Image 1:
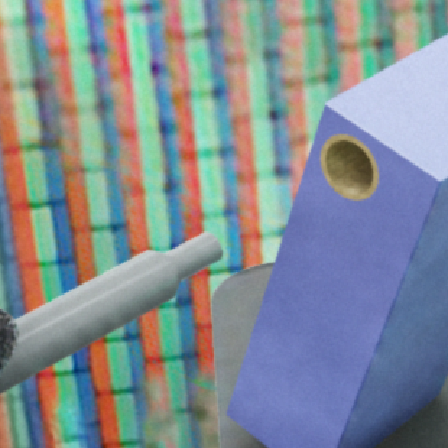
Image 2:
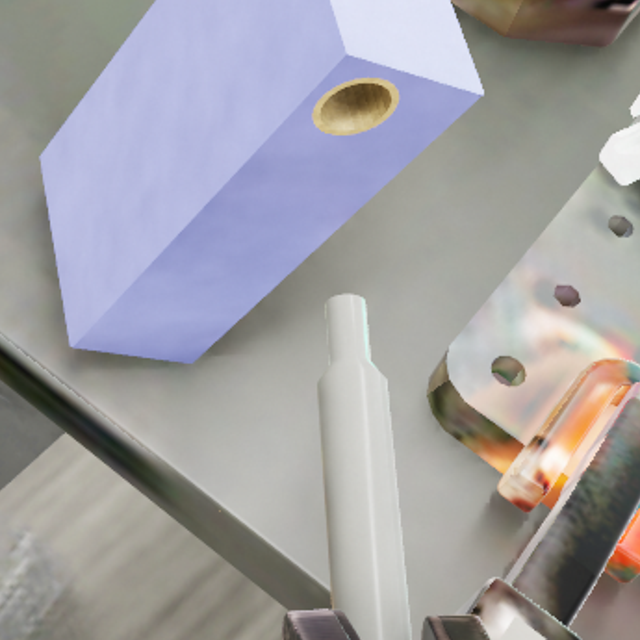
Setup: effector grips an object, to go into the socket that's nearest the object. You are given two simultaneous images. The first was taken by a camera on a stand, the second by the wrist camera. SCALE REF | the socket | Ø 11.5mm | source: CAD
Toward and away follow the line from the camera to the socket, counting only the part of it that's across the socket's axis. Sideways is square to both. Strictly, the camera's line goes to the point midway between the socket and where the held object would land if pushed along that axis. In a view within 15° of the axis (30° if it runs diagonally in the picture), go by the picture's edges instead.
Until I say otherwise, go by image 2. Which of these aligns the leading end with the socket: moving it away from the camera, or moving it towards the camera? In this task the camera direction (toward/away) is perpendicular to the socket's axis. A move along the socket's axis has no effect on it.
Towards
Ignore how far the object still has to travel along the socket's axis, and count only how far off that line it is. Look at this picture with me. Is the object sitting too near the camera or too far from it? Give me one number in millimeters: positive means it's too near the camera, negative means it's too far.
-1 mm
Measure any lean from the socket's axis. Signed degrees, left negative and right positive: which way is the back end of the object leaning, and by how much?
-9°
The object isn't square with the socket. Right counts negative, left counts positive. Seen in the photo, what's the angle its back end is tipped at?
9°
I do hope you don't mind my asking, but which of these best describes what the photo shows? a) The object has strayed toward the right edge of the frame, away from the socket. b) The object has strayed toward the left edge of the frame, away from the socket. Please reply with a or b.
b
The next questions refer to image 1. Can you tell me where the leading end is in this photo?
(211, 246)
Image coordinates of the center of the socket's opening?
(349, 167)
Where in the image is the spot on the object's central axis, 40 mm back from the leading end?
(41, 338)
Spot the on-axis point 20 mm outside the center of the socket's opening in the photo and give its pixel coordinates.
(287, 205)
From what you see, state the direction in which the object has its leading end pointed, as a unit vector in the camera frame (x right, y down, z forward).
[0.74, -0.40, 0.54]
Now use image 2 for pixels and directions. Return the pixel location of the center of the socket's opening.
(355, 107)
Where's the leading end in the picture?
(345, 303)
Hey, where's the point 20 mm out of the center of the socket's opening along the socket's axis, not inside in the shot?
(387, 210)
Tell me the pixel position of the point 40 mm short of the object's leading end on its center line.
(366, 564)
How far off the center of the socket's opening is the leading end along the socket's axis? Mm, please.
33 mm
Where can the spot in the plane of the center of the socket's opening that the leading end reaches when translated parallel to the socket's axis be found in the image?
(296, 130)
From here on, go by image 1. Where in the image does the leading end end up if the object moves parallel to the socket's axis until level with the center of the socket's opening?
(315, 182)
